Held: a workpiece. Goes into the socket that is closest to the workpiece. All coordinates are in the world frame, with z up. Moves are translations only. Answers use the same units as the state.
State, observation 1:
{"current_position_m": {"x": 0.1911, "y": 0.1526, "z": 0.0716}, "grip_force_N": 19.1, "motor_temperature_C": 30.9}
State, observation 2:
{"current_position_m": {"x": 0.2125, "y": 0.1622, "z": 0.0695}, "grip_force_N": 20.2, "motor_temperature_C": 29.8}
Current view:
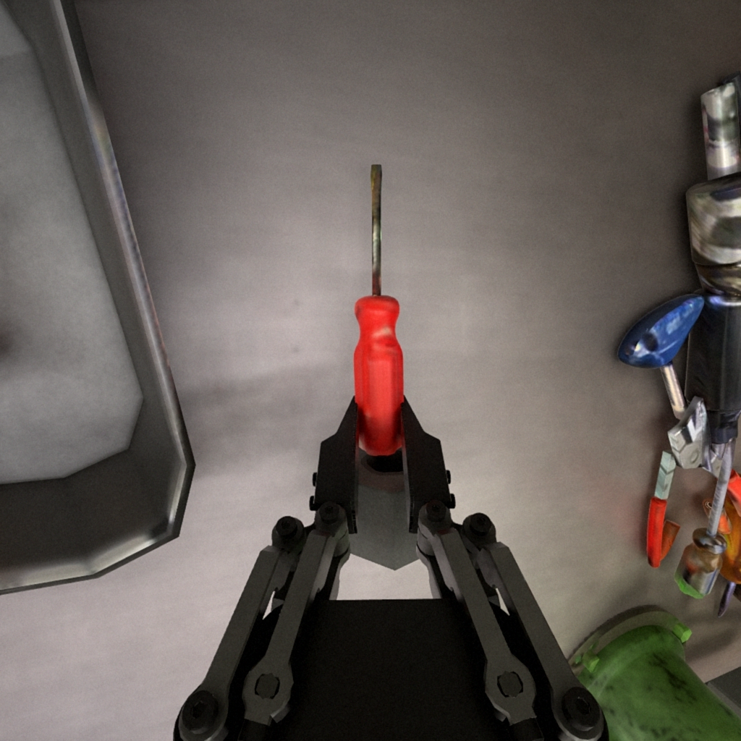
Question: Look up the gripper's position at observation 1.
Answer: {"x": 0.1911, "y": 0.1526, "z": 0.0716}
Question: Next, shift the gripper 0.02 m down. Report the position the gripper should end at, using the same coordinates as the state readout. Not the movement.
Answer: {"x": 0.2125, "y": 0.1622, "z": 0.0495}
